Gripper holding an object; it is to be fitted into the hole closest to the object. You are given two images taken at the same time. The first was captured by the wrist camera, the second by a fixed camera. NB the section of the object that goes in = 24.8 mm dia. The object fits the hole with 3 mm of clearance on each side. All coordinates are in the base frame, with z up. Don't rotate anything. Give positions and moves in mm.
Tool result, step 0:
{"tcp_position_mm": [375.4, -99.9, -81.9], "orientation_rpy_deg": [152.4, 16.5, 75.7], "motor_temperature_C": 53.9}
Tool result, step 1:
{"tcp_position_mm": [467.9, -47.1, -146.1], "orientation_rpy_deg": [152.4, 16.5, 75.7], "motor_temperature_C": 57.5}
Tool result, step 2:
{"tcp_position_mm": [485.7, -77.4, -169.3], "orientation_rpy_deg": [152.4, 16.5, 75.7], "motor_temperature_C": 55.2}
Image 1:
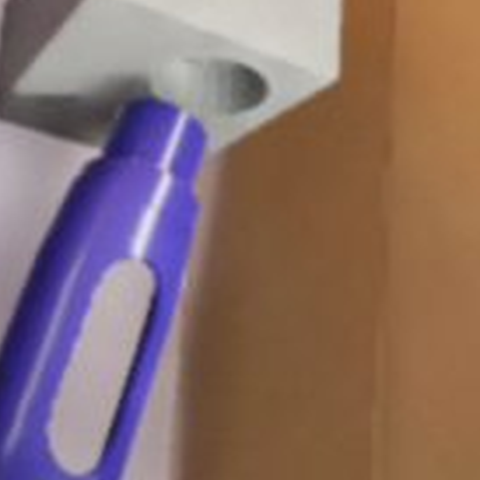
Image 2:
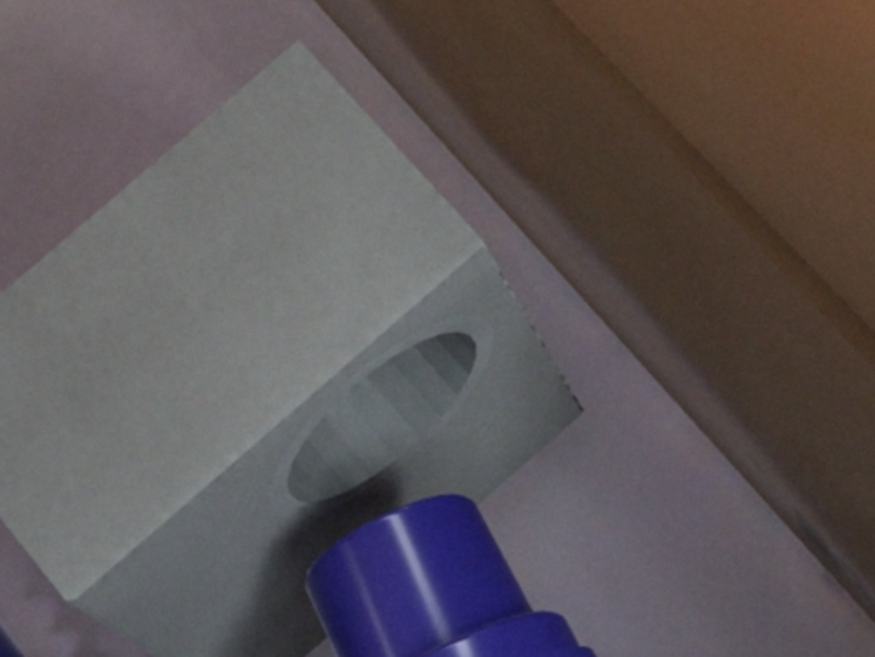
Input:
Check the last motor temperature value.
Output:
55.2 C
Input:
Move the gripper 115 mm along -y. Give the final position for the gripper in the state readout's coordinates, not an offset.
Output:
[485.7, -192.4, -169.3]
